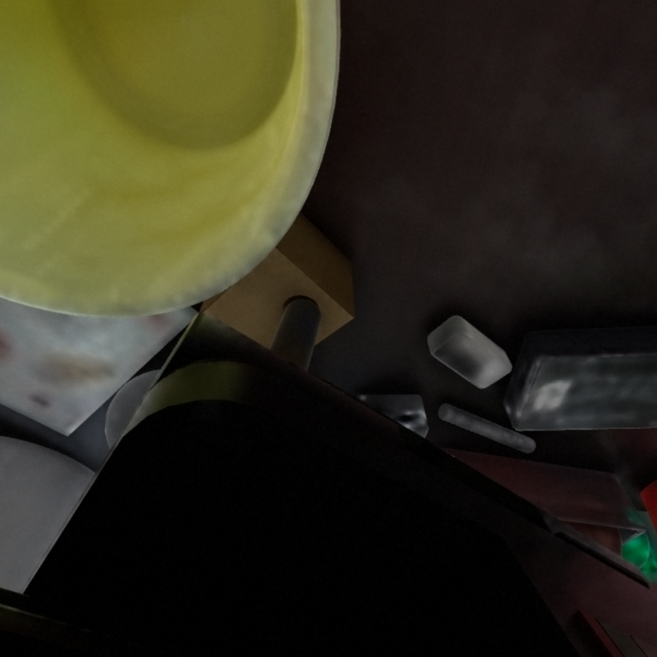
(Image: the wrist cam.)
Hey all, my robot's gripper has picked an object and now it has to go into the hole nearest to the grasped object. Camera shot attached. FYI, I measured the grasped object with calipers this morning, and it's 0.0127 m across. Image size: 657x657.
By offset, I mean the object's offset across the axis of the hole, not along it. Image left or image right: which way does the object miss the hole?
Image right

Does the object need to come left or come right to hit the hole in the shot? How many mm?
Left, 1.1 mm

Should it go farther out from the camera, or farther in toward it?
Farther out from the camera, 4.4 mm.

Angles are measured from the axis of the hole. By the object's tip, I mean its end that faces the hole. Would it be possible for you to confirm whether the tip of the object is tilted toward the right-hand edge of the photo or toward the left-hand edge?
It is tilted toward the right-hand edge.
